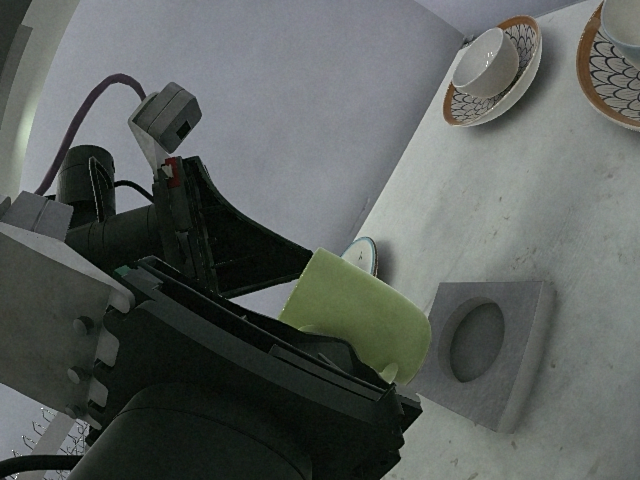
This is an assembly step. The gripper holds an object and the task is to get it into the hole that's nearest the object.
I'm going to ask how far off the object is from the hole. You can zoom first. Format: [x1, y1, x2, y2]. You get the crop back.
[250, 180, 550, 480]
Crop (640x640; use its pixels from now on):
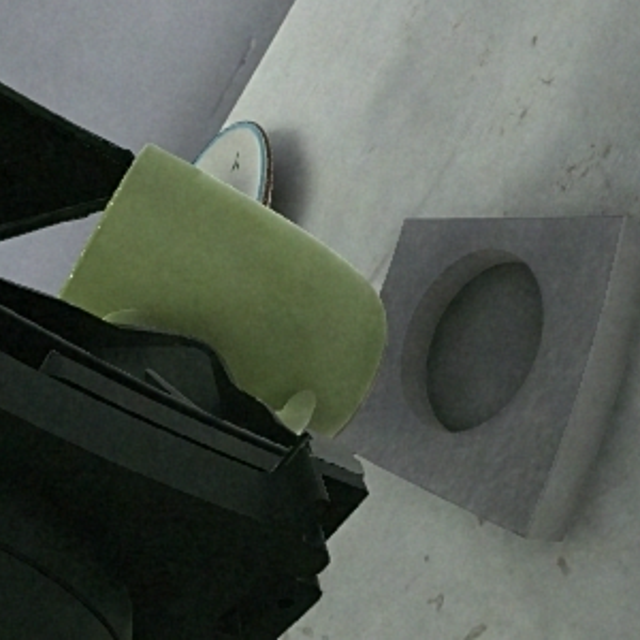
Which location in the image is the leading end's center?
(343, 377)
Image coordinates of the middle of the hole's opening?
(466, 338)
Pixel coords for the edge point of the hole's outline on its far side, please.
(409, 322)
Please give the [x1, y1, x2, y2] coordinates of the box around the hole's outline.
[400, 248, 542, 432]
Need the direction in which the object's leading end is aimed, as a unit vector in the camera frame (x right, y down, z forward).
[0.88, 0.48, -0.05]
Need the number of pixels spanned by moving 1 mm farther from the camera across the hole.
1.8
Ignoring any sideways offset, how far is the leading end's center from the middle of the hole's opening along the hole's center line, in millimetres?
42.1 mm
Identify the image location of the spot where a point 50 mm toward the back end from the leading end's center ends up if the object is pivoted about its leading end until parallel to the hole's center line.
(227, 336)
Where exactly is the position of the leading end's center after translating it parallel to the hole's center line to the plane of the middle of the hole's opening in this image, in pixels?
(423, 403)
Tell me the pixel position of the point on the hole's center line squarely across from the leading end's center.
(389, 306)
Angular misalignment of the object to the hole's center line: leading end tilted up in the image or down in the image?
Down
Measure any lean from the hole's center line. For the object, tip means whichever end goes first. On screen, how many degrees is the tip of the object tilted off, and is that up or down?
5°, down
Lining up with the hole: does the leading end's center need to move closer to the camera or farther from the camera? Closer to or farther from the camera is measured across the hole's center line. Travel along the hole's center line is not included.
Closer
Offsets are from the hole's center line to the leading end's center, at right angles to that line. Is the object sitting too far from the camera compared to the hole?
Yes
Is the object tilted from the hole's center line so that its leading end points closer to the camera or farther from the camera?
Closer
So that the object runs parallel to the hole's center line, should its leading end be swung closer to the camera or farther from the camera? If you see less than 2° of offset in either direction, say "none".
Farther
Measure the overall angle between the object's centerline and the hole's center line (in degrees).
15°
